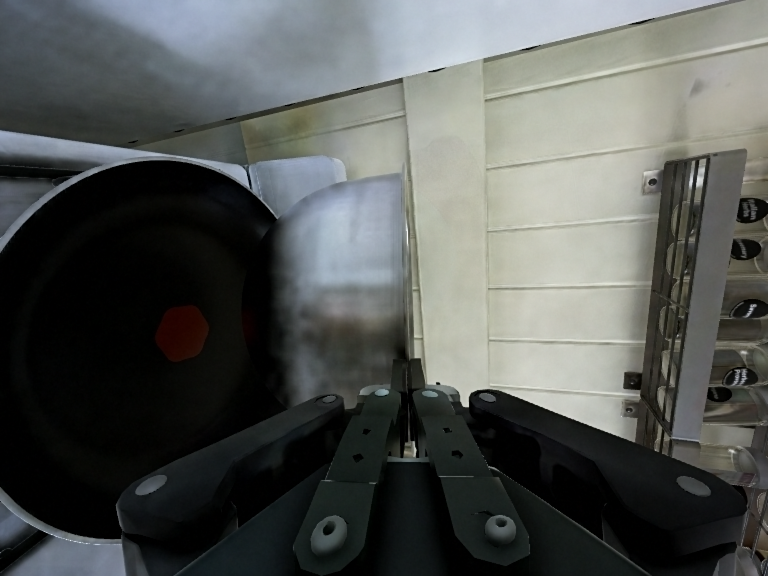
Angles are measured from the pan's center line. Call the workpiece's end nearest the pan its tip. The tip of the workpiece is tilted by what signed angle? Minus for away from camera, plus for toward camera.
+12°
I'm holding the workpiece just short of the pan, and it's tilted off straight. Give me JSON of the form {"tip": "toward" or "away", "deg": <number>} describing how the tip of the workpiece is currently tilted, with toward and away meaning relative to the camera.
{"tip": "toward", "deg": 12}
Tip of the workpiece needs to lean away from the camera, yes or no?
Yes
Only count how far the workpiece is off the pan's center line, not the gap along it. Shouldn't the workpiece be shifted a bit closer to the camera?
Yes
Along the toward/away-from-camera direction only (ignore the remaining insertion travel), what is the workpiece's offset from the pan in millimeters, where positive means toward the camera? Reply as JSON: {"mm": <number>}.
{"mm": -21.7}
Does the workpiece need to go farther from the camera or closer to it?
Closer to the camera, by 21.7 mm.
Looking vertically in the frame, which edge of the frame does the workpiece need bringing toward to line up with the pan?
The bottom edge
